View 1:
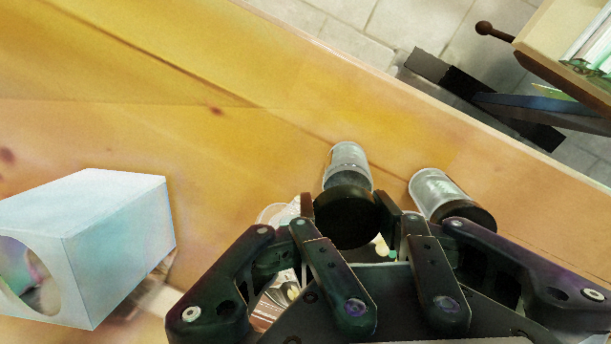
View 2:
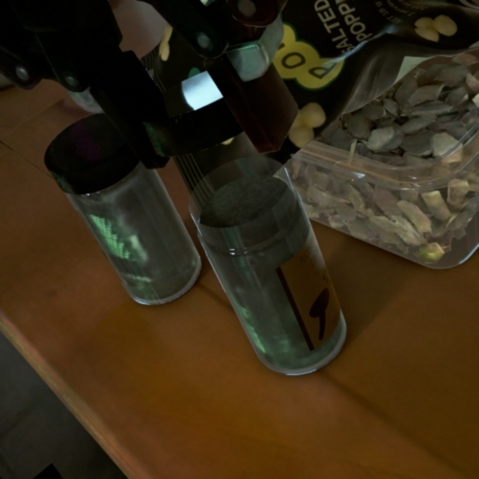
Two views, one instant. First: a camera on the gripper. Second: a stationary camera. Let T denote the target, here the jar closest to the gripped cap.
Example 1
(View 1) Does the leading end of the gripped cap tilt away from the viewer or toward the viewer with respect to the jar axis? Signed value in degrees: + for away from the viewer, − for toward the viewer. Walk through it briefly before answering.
If it were straight, the gripped cap would be seen about 29° from end-on
It's seen about 42° from end-on
Its tail end leans 42 - 29 = 13° away from the viewer, so its leading end points toward the viewer
Answer: -13
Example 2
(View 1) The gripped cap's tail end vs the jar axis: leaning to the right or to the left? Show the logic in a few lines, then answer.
Leading end at (343, 212)
10 mm back along its center line: (346, 222)
If it were straight, that would be at (343, 220)
The difference has a component of 2.5 px to the right
At about 1.63 px/mm, that's 2.5 / 1.63 = 1.5 mm
Its tail end leans asin(1.5 / 10) = 9° that way, so its leading end points to the left
Answer: Right
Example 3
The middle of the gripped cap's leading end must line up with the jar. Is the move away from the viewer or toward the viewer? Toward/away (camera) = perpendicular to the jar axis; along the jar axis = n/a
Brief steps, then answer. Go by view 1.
View 1: leading end at (343, 212), jar at (347, 189)
View 2: leading end at (213, 124), jar at (244, 206)
Let g be the gap along the axis, d the offset away from view 1's camera, and s the offset to the right in view 1
s ≈ -3.1 mm
In view 1 it looks 14.8 mm out along the axis: 0.41 g + 0.91 d + 0.02 s = 14.8
In view 2 it looks 30.0 mm out along the axis: 0.79 g + 0.5 d + 0.36 s = 30.0
Solving: g = 40.6 mm, d = -2.0 mm
Answer: Away
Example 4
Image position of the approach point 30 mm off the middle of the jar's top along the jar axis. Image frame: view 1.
(348, 207)
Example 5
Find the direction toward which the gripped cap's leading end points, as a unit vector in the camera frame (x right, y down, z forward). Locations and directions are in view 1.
[-0.03, -0.52, 0.85]
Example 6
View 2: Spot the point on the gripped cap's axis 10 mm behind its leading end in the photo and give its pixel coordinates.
(202, 98)
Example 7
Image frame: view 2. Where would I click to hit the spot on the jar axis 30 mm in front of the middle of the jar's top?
(218, 145)
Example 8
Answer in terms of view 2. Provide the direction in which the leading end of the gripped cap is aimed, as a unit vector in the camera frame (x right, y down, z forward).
[0.37, 0.82, 0.43]
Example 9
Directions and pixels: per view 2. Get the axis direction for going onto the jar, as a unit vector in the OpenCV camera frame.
[0.31, 0.70, 0.65]
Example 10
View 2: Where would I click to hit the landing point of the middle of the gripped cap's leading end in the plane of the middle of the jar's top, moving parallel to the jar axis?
(250, 210)
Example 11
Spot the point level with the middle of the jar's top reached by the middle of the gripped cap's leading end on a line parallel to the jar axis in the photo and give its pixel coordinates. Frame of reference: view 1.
(343, 187)
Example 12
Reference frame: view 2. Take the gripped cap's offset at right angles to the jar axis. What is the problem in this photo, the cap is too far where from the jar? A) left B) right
B
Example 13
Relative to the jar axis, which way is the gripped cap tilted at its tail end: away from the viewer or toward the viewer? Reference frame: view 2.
Away
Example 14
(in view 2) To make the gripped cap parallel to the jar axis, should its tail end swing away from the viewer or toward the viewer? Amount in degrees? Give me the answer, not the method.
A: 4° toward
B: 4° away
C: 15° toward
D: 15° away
C
